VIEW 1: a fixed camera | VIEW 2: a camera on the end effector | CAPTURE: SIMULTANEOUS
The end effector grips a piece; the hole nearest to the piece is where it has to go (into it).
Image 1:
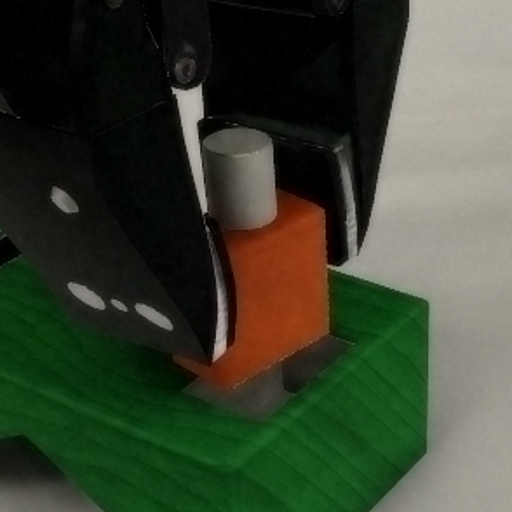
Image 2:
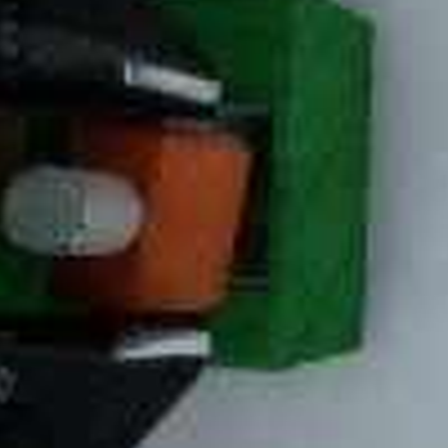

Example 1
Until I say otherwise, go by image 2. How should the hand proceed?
Turn the piece 10° counterclockwise, as seen from its back end. Move the piece 3.5 mm toward the top of the picture. Then guide it straight in.

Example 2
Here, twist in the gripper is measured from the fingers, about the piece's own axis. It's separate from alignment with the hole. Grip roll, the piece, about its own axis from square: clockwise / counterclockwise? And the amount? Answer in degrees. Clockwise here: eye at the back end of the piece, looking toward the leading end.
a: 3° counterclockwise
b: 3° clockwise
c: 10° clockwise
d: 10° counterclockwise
c

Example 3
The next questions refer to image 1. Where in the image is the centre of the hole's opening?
(270, 363)

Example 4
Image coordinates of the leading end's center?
(254, 351)

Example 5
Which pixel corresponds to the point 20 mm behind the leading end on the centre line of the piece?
(244, 240)

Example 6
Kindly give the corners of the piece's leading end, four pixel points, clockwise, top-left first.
(170, 366), (278, 309), (333, 337), (226, 399)

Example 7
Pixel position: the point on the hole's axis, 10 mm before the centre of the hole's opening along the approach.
(266, 310)

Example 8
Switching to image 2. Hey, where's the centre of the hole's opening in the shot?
(211, 193)

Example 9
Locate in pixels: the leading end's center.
(195, 217)

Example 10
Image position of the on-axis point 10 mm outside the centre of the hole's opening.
(178, 190)

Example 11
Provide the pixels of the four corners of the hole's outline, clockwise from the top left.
(158, 100), (270, 103), (264, 287), (152, 283)

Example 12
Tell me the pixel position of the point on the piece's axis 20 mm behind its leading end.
(120, 213)

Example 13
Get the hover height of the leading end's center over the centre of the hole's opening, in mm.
4.1

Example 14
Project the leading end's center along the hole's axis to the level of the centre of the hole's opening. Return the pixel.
(208, 217)

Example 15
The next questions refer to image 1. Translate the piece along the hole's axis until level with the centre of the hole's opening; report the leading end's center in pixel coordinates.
(255, 372)
